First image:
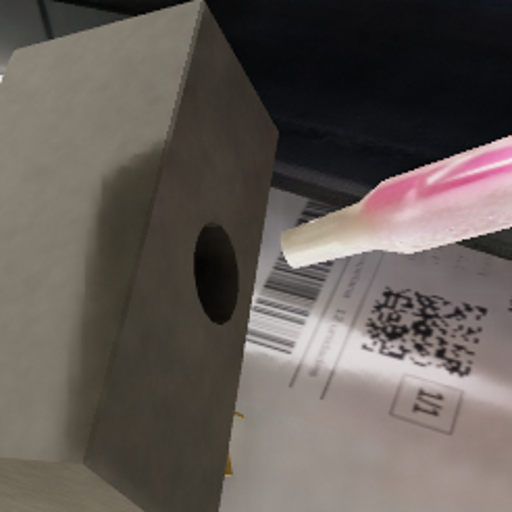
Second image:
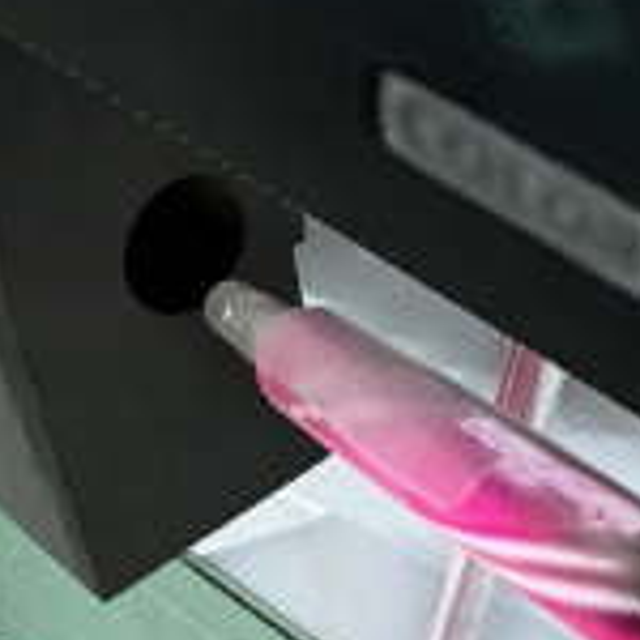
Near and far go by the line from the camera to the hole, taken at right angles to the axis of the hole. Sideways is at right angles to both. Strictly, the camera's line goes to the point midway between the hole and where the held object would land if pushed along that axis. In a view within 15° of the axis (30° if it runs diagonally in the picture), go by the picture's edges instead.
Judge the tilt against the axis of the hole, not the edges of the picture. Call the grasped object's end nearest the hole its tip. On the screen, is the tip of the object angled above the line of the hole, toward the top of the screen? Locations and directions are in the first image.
No
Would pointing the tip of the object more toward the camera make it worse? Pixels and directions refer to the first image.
No
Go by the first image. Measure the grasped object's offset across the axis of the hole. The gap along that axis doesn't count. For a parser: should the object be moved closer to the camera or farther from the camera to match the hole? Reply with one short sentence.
It should be moved farther from the camera.
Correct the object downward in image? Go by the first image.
Yes
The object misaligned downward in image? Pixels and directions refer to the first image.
No
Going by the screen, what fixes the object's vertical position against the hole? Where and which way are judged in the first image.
Bring it lower
